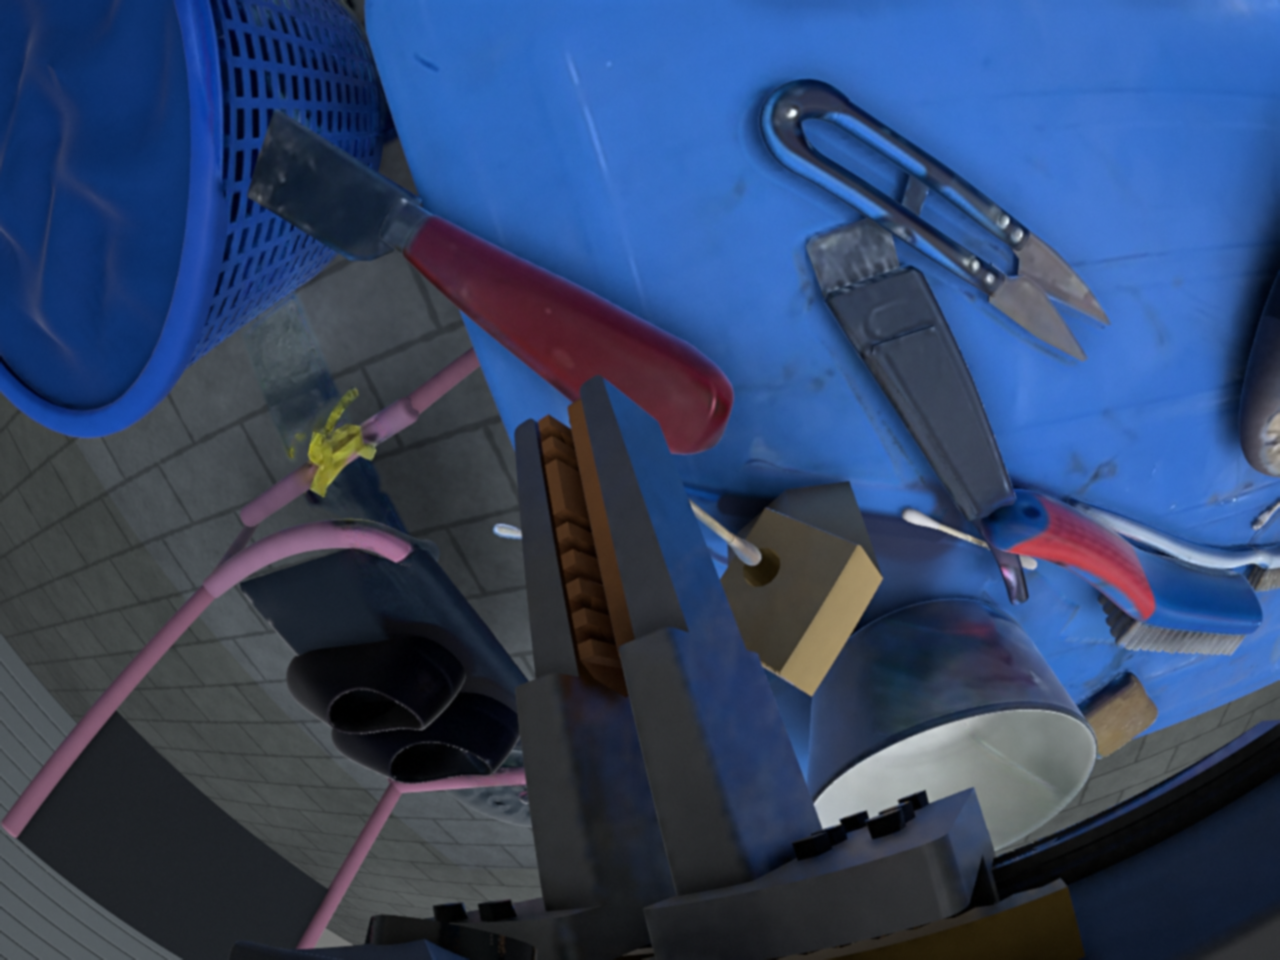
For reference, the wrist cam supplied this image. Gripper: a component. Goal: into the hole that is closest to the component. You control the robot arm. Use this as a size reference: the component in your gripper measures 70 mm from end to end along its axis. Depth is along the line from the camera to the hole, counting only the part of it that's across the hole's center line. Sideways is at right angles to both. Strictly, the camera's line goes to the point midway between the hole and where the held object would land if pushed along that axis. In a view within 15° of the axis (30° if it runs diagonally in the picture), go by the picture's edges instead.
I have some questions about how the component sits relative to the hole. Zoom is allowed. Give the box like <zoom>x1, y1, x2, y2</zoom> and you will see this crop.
<zoom>650, 470, 810, 630</zoom>
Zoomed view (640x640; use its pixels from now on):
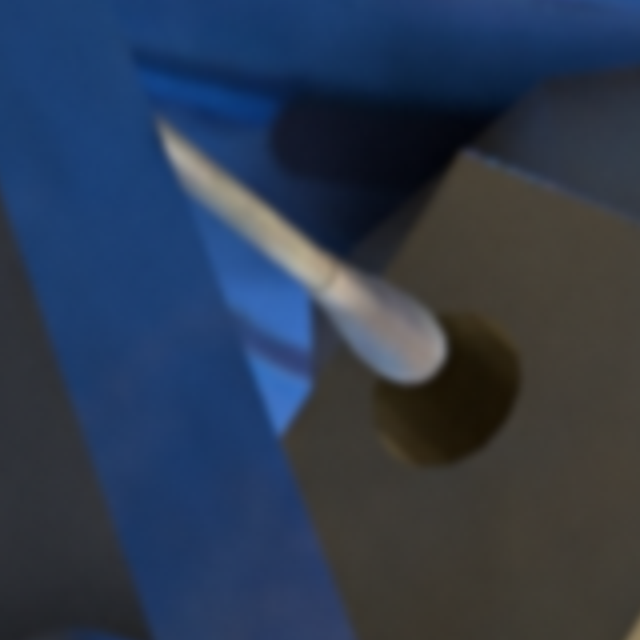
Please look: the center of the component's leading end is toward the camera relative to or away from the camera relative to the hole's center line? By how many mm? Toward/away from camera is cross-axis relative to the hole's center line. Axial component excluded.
Toward, 2.4 mm
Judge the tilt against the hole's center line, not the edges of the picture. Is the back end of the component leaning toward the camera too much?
Yes
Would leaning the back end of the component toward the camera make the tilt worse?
Yes
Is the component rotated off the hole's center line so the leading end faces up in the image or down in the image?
Up
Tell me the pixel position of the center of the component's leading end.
(423, 357)
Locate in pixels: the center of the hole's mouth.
(446, 388)
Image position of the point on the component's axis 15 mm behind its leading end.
(317, 271)
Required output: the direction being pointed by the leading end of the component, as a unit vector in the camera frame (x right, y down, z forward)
[0.53, 0.41, 0.74]
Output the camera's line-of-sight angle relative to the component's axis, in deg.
29°
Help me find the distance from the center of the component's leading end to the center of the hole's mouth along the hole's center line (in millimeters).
7.0 mm
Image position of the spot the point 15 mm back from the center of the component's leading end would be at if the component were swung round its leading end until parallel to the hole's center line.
(303, 240)
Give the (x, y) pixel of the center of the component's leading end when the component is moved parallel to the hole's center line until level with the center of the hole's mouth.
(472, 405)
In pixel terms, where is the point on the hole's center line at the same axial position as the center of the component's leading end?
(396, 340)
